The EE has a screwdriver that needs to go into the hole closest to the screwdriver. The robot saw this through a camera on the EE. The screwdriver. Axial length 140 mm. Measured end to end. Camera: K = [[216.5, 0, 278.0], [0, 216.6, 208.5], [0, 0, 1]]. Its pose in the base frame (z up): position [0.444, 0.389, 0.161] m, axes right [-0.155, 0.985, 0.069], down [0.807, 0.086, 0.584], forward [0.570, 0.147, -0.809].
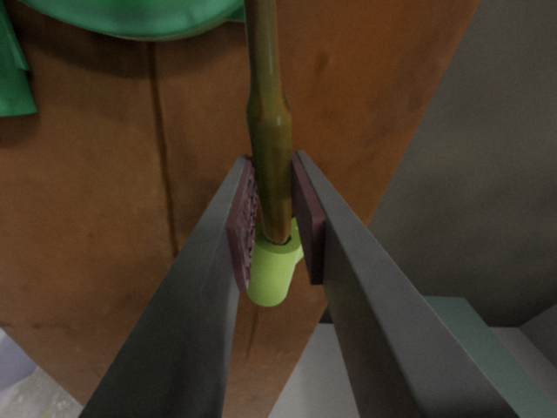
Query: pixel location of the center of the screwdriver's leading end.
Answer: (278, 239)
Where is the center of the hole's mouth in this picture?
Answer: (277, 235)
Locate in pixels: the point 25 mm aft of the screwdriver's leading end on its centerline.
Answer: (275, 207)
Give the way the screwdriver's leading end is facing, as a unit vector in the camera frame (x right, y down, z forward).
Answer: [0.05, 0.72, 0.69]
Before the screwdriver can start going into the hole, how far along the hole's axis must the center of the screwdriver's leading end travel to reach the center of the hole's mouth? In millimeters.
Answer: 1 mm
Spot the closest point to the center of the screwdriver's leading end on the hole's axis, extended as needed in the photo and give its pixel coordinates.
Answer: (277, 233)
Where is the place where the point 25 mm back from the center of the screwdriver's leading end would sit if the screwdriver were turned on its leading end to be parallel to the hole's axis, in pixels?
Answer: (286, 202)
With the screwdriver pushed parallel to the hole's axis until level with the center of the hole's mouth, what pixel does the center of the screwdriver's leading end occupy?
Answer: (278, 241)
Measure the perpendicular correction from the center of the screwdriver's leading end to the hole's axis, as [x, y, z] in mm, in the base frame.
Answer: [0.0, 0.0, -4.8]
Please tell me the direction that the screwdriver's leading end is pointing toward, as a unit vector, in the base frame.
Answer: [0.97, 0.21, -0.13]
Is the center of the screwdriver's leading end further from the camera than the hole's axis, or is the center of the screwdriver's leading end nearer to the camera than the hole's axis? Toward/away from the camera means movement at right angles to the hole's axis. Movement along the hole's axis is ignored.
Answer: Nearer
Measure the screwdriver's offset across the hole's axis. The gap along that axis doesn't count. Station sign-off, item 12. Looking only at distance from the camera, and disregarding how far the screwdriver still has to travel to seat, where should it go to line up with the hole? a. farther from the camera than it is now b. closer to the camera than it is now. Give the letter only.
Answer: a
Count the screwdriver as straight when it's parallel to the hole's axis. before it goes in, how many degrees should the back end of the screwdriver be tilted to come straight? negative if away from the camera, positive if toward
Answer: -10°
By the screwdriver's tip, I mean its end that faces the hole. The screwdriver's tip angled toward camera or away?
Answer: away
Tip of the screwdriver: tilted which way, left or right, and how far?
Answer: 10° to the right
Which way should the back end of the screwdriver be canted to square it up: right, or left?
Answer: It should be canted right.
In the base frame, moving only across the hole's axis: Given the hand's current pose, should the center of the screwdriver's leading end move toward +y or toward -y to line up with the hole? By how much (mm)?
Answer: 0 mm
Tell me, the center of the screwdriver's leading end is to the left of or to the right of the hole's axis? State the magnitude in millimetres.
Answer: Right, 1 mm
